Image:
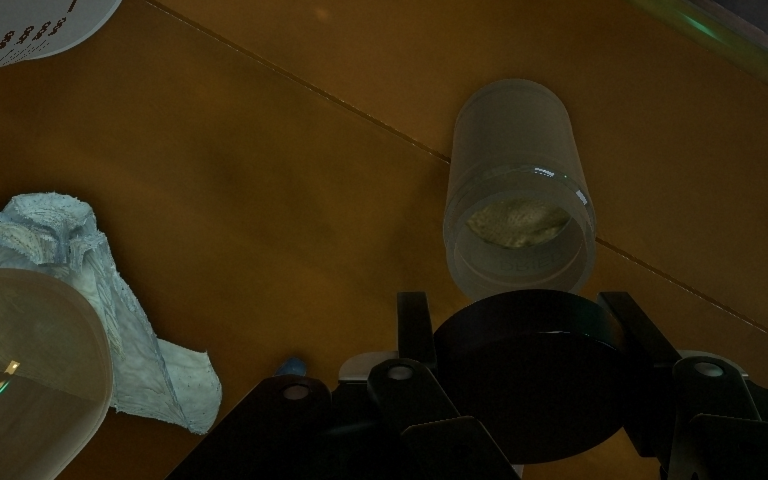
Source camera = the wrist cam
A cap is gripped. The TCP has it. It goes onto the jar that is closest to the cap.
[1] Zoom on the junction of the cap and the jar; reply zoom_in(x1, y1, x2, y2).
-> zoom_in(240, 50, 670, 480)
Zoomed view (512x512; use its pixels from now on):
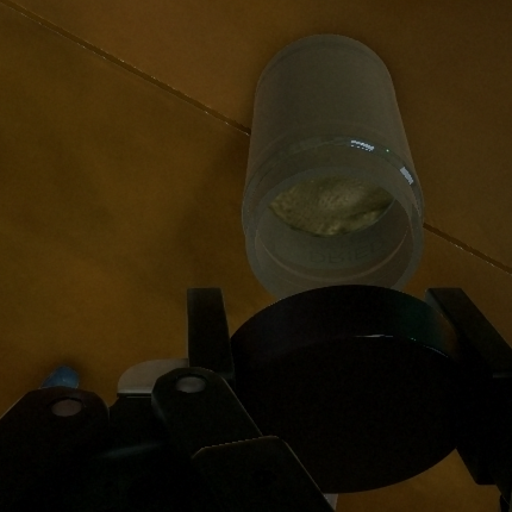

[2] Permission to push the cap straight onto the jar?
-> No. Tilt the cap's back end 5.8° to the left and 9.7° nearer to the camera, pivoting on its leading end. Move the cap 5 mm nearer to the camera. Then push it straight on.

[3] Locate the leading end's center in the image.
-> (336, 370)

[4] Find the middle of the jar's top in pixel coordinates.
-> (333, 244)

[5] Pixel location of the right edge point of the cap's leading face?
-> (459, 356)

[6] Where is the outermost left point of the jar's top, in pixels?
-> (245, 250)

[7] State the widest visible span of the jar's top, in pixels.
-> 179

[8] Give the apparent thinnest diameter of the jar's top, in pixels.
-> 147

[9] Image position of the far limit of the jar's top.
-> (338, 316)

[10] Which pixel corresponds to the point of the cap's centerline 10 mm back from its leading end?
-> (345, 414)

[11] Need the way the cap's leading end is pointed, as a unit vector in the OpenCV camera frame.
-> [0.00, -0.63, 0.77]

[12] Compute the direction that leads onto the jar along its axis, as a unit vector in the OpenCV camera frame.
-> [0.13, -0.50, 0.85]

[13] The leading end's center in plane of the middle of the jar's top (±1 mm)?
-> No
